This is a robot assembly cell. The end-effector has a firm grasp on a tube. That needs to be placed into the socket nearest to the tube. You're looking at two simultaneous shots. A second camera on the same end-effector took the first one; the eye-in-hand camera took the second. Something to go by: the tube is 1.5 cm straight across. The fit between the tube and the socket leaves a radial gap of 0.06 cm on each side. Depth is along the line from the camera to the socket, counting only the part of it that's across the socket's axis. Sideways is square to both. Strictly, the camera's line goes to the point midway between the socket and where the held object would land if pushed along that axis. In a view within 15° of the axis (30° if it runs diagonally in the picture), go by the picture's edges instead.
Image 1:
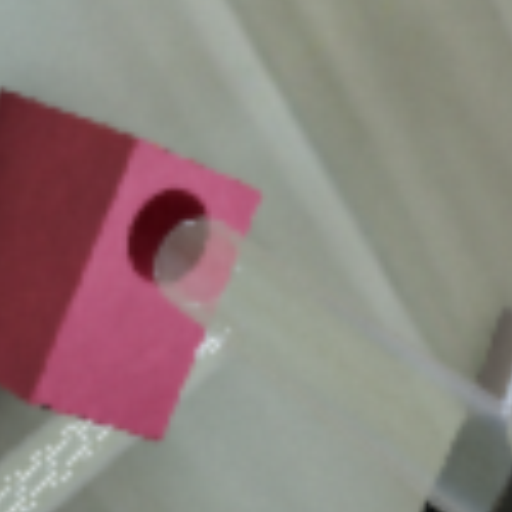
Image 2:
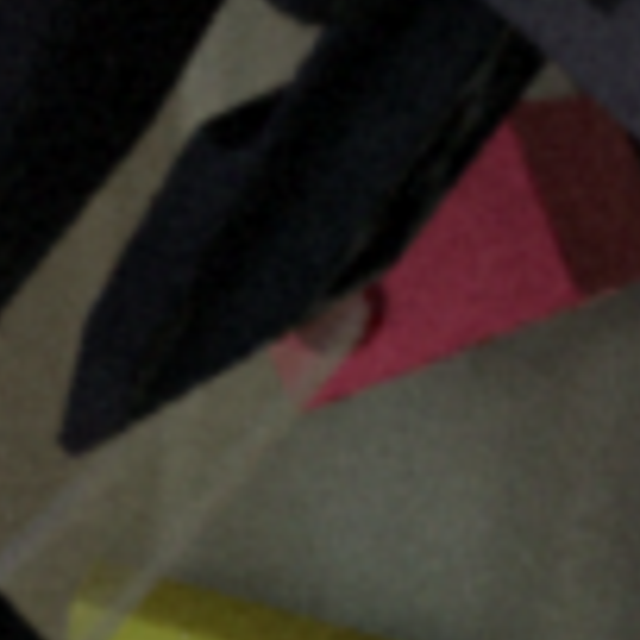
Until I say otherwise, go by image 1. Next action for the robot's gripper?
Swing the tube's back end 5.0° up in the image and 13.8° away from the camera, pivoting on its leading end. Shift the tube 2.0 mm up in the image and 0.9 mm away from the camera. Then slide it straight in.
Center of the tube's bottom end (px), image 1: (198, 263)
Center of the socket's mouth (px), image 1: (169, 236)
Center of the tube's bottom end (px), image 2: (315, 312)
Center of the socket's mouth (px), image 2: (334, 302)
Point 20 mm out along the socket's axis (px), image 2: (271, 318)
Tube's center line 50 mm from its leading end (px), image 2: (200, 437)
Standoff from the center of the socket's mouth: 10.7 mm
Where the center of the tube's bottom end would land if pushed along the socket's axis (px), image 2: (348, 303)
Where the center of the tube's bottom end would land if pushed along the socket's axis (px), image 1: (160, 246)
